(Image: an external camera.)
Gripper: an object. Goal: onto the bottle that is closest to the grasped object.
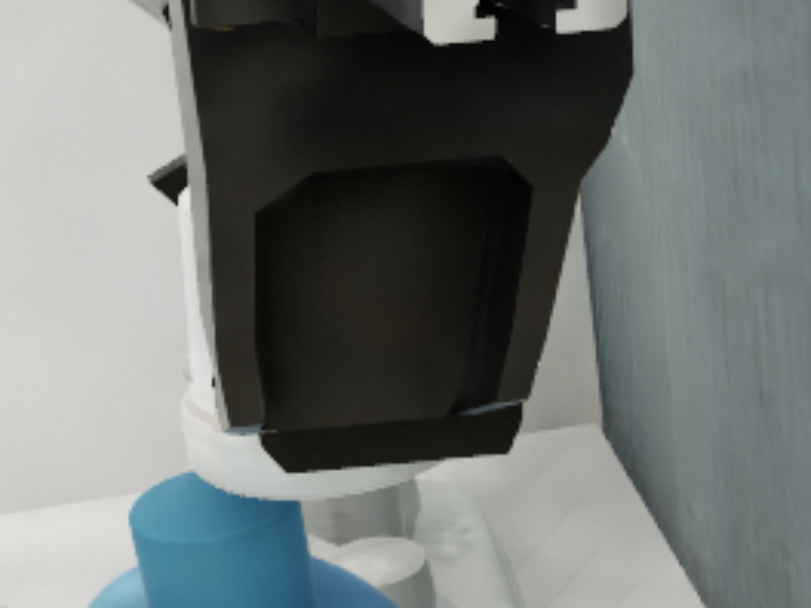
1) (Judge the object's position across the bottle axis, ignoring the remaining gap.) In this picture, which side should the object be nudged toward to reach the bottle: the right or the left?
It should be nudged toward the left.
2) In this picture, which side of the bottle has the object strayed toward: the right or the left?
It has strayed toward the right.
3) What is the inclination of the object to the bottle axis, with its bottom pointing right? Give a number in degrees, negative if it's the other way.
-1
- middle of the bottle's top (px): (211, 497)
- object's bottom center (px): (330, 440)
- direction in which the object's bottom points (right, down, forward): [0.19, 0.93, 0.30]
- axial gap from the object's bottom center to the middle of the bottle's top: 4 mm
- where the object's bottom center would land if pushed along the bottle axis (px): (337, 480)
